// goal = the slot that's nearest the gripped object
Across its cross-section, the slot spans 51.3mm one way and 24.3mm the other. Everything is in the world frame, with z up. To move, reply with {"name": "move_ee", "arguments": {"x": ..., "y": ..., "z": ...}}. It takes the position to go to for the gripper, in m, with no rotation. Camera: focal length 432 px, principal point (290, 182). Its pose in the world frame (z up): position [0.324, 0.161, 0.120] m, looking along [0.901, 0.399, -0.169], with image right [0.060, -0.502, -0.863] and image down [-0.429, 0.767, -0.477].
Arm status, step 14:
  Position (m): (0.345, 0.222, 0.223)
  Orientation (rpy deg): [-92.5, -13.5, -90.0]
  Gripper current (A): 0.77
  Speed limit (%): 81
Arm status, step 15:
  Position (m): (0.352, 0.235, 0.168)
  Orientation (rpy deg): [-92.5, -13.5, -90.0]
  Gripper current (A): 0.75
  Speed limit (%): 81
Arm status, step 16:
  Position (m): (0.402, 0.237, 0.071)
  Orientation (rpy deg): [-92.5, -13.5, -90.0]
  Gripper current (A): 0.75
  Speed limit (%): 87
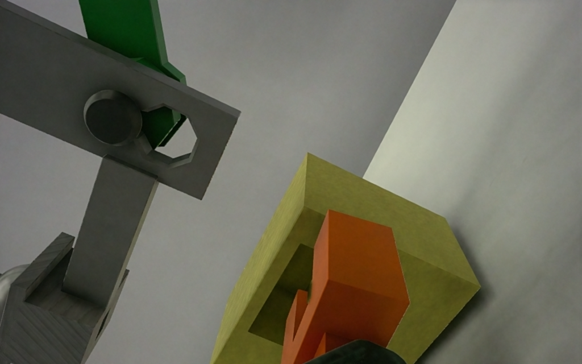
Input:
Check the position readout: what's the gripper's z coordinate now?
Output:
0.071 m

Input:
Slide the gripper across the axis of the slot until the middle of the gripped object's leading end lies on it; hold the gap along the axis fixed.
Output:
{"name": "move_ee", "arguments": {"x": 0.402, "y": 0.268, "z": 0.068}}

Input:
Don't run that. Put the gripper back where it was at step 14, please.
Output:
{"name": "move_ee", "arguments": {"x": 0.345, "y": 0.222, "z": 0.223}}

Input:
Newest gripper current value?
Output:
0.75 A

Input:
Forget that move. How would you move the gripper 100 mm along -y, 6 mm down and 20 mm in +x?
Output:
{"name": "move_ee", "arguments": {"x": 0.422, "y": 0.137, "z": 0.065}}
